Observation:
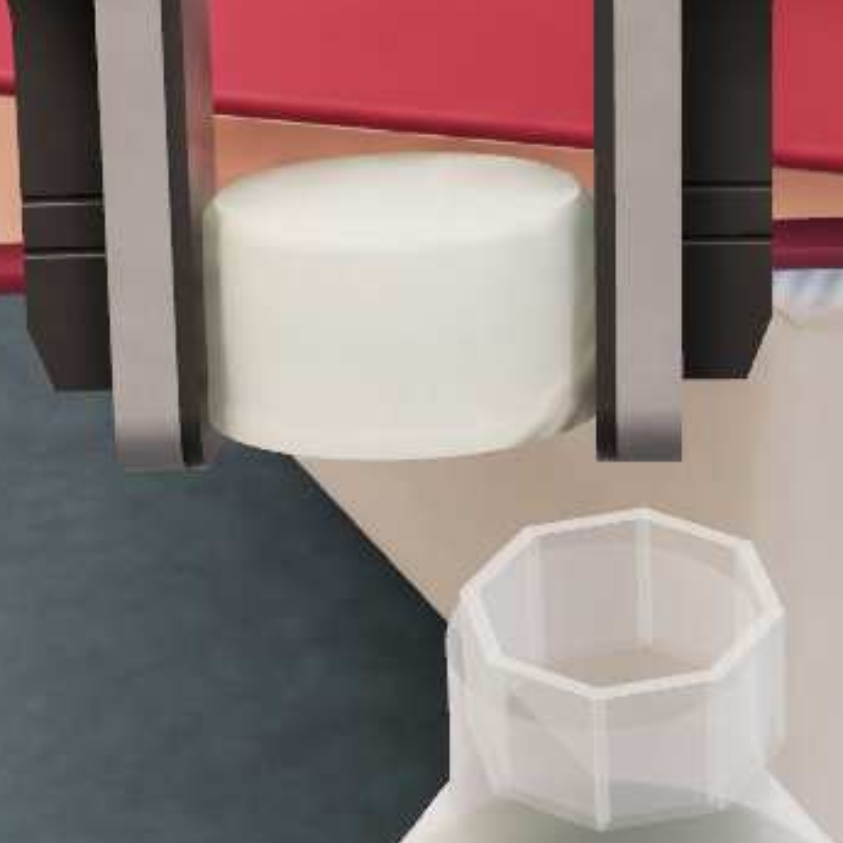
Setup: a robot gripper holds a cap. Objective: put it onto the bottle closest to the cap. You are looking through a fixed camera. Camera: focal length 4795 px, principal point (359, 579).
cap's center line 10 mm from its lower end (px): (400, 280)
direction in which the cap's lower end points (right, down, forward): [0.04, 0.95, 0.31]
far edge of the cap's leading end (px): (406, 350)
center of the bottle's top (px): (621, 600)
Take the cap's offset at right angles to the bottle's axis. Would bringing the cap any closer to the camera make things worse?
No
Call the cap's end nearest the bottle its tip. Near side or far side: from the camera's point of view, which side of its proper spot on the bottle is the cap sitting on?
Far side
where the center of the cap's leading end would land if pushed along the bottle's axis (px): (417, 582)
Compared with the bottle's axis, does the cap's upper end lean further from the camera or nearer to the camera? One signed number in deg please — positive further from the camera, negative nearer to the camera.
18
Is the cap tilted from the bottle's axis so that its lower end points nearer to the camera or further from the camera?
nearer
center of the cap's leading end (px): (405, 403)
